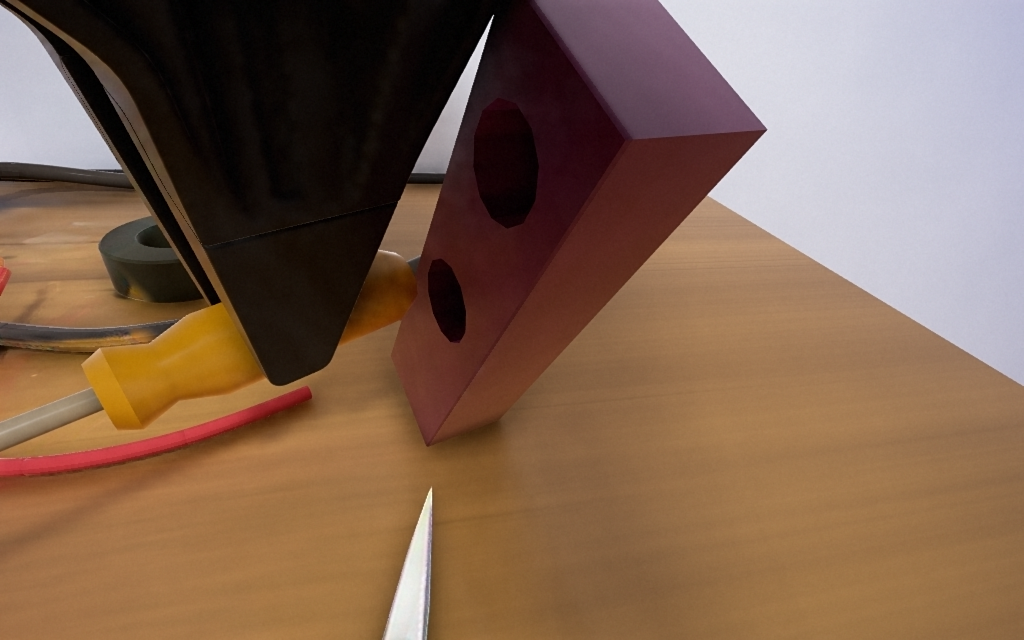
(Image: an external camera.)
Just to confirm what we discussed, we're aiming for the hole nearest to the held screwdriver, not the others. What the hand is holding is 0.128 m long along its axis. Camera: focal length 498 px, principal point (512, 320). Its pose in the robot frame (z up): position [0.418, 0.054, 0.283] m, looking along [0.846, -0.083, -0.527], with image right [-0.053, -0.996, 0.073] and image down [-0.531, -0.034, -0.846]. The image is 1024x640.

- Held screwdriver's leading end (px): (405, 276)
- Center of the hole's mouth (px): (445, 301)
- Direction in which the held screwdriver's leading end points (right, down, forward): [0.71, -0.38, 0.59]
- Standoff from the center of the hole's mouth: 5 mm
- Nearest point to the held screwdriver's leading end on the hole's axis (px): (425, 305)
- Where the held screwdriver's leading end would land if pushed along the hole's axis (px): (425, 272)
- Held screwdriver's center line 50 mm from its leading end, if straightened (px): (140, 328)

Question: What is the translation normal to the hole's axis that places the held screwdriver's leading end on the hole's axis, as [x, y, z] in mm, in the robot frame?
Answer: [-9.7, -5.4, -1.8]

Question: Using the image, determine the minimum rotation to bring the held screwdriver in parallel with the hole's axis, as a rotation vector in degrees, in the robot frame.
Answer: [3, 2, -13]

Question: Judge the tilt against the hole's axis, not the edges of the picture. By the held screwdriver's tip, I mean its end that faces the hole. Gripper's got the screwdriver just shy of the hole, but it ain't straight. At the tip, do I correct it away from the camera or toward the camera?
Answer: Toward

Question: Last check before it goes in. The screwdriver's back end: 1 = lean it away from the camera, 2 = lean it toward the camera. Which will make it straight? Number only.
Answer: 1

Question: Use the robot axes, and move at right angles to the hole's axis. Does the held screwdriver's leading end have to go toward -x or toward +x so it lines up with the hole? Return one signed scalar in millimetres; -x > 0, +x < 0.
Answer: 10

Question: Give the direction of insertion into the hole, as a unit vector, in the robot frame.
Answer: [0.49, -0.87, 0.00]

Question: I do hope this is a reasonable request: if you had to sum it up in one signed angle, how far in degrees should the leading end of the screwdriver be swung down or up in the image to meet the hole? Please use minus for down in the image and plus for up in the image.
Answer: -10°

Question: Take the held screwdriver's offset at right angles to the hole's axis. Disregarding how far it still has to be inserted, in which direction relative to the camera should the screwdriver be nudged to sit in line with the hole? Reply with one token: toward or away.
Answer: toward
